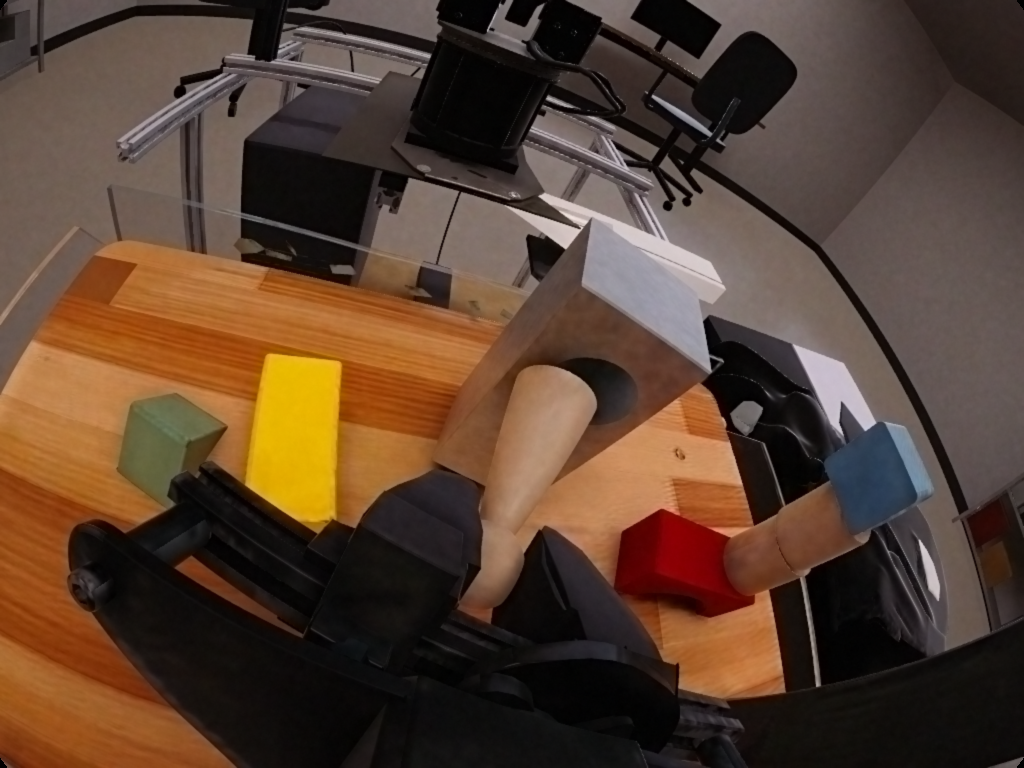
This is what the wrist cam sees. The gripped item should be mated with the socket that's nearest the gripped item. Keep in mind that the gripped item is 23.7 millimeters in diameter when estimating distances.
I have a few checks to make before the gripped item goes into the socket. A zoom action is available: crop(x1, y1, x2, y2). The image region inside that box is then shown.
crop(390, 240, 820, 670)
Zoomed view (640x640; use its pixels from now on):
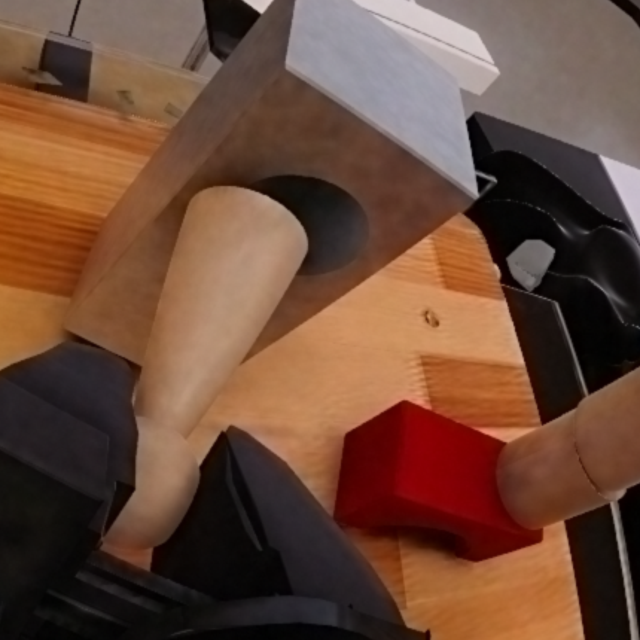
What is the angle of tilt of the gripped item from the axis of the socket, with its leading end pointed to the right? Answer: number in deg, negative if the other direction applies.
10
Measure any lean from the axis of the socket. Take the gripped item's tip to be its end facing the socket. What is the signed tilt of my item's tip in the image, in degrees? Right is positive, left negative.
10°
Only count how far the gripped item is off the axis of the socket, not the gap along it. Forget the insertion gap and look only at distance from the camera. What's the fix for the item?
Move it away from the camera.
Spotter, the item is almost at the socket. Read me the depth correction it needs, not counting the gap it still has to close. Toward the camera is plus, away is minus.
-1.5 mm
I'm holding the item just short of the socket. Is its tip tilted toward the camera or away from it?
Toward the camera.
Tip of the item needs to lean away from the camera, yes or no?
Yes
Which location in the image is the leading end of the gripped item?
(246, 231)
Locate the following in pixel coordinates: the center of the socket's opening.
(296, 229)
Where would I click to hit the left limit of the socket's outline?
(225, 217)
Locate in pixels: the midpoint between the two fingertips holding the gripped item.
(143, 453)
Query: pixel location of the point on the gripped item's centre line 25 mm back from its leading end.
(197, 343)
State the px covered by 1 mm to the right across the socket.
5.2
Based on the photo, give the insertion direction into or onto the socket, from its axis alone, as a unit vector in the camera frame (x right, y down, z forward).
[0.21, -0.71, 0.67]
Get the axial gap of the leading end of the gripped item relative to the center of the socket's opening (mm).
4.0
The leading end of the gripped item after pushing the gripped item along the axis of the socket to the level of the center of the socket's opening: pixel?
(249, 215)
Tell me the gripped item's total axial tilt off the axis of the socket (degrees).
11
